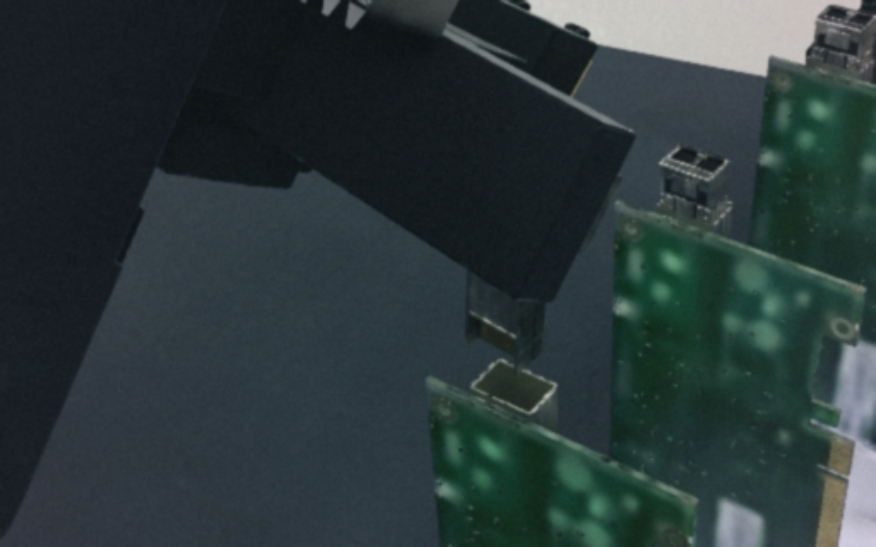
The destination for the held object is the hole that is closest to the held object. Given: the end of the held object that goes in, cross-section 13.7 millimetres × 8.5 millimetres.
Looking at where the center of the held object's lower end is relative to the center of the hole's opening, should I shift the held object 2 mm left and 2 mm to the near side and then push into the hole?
No. That move goes the wrong way. Swing the held object's rear end 4.2° left and 2.8° to the far side, pivoting on its bottom. Roll it 3.2° counterclockwise, as seen from its rear end. Move the held object 2 mm right and 2 mm to the near side. Then push it straight in.
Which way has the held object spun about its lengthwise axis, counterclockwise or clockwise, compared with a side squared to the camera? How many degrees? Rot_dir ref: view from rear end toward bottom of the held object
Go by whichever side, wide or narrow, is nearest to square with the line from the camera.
Clockwise, 35.4°
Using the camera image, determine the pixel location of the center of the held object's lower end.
(502, 351)
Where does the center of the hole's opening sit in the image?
(513, 386)
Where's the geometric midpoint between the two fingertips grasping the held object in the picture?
(543, 77)
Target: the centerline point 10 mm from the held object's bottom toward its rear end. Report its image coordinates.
(504, 315)
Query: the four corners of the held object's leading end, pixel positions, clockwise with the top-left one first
(462, 347), (488, 325), (542, 355), (516, 378)
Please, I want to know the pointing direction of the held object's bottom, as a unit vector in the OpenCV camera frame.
[-0.01, 0.75, 0.66]
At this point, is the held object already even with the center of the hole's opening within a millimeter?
No
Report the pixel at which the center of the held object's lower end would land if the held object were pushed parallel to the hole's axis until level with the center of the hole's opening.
(503, 380)
